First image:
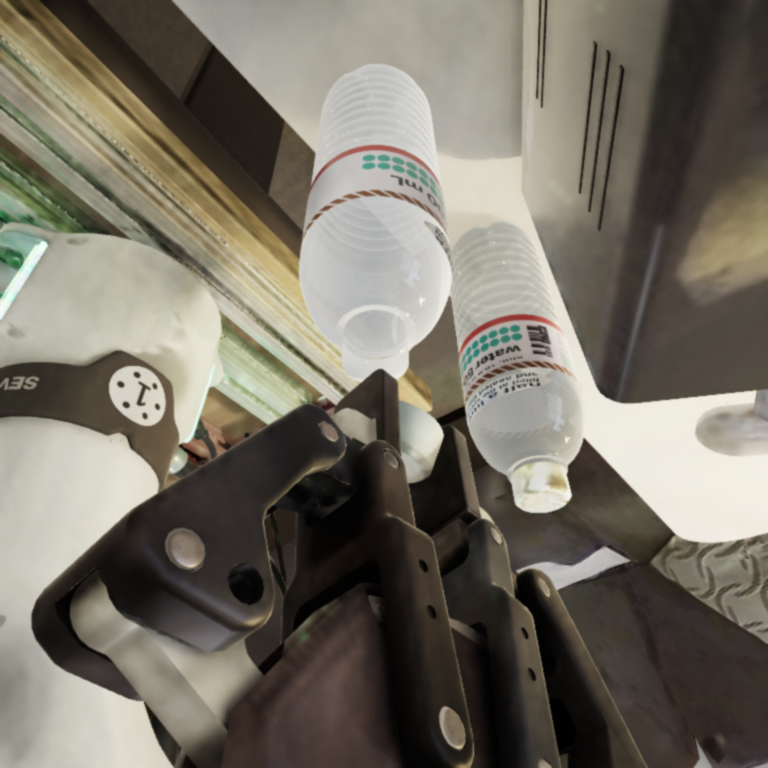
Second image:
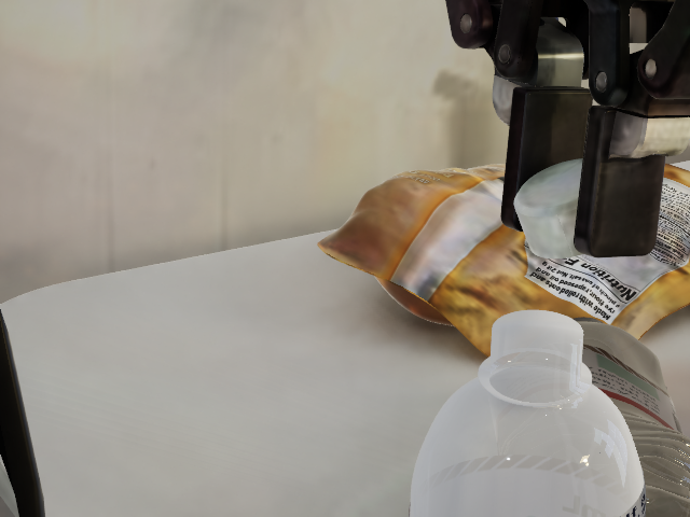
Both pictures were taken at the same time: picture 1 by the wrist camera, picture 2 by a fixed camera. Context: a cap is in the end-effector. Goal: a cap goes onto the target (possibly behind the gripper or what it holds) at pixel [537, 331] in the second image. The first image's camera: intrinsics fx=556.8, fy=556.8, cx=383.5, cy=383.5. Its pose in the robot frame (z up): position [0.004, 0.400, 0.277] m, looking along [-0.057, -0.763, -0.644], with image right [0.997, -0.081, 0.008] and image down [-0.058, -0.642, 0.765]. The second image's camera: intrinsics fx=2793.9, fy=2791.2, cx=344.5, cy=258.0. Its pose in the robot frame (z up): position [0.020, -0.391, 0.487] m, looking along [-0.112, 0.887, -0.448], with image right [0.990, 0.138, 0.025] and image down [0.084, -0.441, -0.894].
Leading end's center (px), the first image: [402, 424]
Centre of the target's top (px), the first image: [375, 362]
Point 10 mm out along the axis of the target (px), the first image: [375, 384]
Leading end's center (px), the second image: [579, 230]
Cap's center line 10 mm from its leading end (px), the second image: [567, 197]
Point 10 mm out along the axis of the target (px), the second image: [539, 297]
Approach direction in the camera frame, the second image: [-0.02, 0.89, 0.45]
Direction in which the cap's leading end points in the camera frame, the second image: [0.34, 0.84, 0.43]
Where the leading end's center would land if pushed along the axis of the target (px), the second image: [572, 330]
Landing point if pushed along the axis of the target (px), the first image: [399, 357]

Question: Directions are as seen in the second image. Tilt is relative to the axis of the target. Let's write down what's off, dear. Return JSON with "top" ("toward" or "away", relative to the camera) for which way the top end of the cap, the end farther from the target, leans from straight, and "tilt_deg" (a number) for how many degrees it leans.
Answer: {"top": "toward", "tilt_deg": 3}

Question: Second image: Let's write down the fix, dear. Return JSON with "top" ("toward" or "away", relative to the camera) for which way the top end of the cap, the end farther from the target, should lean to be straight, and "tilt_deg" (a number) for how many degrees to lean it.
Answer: {"top": "away", "tilt_deg": 3}

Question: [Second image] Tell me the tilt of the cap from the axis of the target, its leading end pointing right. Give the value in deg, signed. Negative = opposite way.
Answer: 21

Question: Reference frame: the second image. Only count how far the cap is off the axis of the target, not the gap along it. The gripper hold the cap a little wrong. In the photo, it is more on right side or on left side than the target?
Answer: Right side

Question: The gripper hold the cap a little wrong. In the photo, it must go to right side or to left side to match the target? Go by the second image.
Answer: Left side

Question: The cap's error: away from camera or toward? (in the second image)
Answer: Away from the camera.

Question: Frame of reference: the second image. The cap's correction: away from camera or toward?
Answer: Toward the camera.
